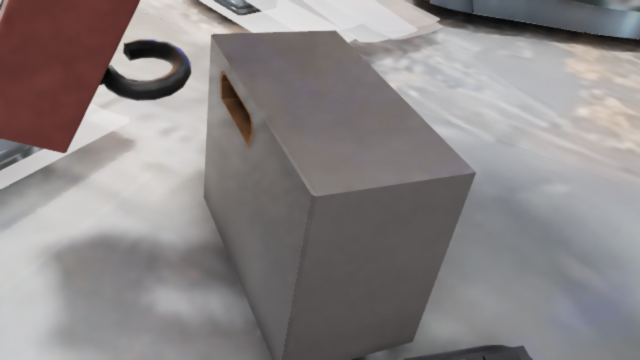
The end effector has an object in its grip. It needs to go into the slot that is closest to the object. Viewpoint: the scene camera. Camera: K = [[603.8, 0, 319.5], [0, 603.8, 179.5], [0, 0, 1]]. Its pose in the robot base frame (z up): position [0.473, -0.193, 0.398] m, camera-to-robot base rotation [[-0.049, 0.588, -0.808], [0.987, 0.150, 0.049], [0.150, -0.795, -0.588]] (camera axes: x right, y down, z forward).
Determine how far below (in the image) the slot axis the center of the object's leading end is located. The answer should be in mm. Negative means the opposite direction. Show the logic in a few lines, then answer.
Leading end at (190, 62), slot at (235, 107)
Gap along the axis ≈ 6.8 mm
Pushed straight in, it lands at (219, 60)
Its miss has a component of 47.4 px toward the top of the picture
Scale that way ≈ 4.44 px/mm
Offset = 47.4 / 4.44 = 10.7 mm
So: -10.7
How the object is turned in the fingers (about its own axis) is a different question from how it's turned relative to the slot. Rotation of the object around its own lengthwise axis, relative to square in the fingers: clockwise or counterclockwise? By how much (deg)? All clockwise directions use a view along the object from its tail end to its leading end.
Clockwise, 6 deg
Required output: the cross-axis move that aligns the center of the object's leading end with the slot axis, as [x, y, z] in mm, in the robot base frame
[12.1, 6.0, -4.6]
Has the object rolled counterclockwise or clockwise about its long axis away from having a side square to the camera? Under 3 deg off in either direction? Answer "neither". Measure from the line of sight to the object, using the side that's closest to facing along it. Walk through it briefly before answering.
Across its leading end, its midline runs from (190, 55) to (191, 68)
Square to the camera, that would run from (189, 53) to (192, 70)
So it's rolled about 36° clockwise
So: Clockwise
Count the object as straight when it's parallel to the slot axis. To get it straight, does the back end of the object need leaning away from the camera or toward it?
Toward the camera
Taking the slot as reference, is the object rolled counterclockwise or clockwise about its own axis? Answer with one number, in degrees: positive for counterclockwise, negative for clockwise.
-8
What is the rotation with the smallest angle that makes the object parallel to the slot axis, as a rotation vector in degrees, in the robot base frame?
[-6, -3, 0]
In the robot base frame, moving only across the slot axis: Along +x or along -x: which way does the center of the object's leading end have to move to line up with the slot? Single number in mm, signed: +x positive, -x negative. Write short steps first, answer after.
Move toward the bottom of the picture ≈ 10.7 mm, along [0.44, 0.22, -0.87]
Move to the far side ≈ -9.5 mm, along [-0.78, -0.39, -0.49]
x: 10.7 × 0.44 + -9.5 × -0.78 = 12.1 mm
So: 12.1
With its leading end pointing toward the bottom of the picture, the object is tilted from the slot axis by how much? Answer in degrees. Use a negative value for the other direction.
-6
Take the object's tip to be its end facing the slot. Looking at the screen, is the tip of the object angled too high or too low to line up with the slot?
Too high
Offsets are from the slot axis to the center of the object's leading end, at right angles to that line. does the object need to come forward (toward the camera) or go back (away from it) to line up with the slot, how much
forward, 9.5 mm
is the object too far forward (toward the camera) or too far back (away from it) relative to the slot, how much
too far back, 9.5 mm
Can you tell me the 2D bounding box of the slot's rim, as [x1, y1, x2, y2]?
[221, 74, 251, 142]
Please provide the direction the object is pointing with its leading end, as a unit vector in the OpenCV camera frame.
[0.92, -0.21, 0.33]
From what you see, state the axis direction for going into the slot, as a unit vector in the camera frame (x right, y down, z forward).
[0.91, -0.13, 0.40]
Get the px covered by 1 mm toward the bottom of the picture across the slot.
4.5
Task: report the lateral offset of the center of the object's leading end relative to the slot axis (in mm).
14.3 mm
